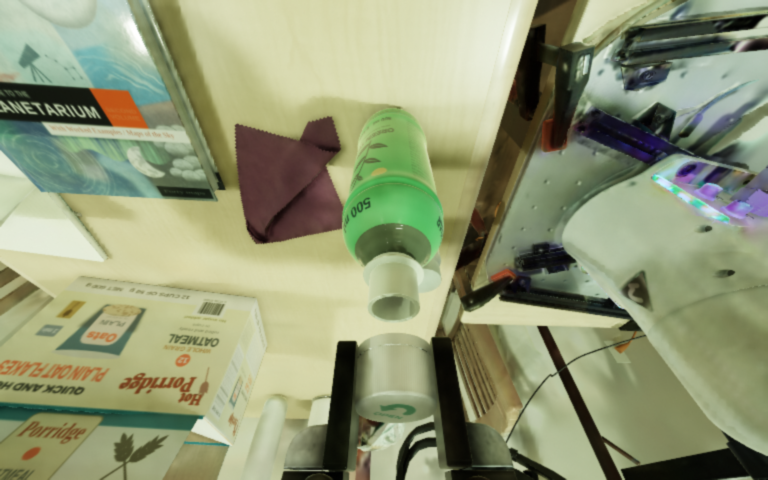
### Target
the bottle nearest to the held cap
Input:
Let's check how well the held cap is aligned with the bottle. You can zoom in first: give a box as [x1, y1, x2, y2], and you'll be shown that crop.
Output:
[280, 270, 490, 480]
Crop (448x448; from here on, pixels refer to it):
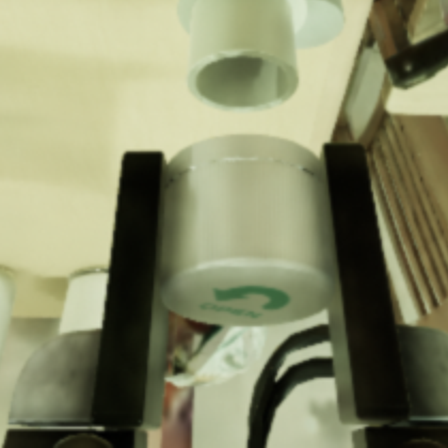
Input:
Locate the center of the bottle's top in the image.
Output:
(242, 84)
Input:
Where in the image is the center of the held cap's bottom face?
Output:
(244, 176)
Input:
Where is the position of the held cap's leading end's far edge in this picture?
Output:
(244, 212)
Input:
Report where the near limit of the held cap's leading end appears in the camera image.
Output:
(244, 132)
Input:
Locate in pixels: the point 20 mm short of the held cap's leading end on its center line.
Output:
(247, 294)
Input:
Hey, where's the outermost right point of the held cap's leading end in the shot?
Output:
(324, 175)
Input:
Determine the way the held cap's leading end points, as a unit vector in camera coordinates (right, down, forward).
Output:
[0.00, -0.63, 0.77]
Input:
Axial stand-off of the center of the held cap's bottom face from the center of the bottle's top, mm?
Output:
22 mm
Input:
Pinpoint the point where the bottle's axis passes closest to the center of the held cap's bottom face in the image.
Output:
(243, 181)
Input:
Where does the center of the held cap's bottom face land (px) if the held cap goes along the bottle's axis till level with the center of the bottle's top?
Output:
(243, 78)
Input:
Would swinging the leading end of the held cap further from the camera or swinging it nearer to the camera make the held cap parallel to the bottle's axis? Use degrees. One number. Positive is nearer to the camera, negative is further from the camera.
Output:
3
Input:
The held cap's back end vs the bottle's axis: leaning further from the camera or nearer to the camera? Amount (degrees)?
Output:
nearer, 3 deg
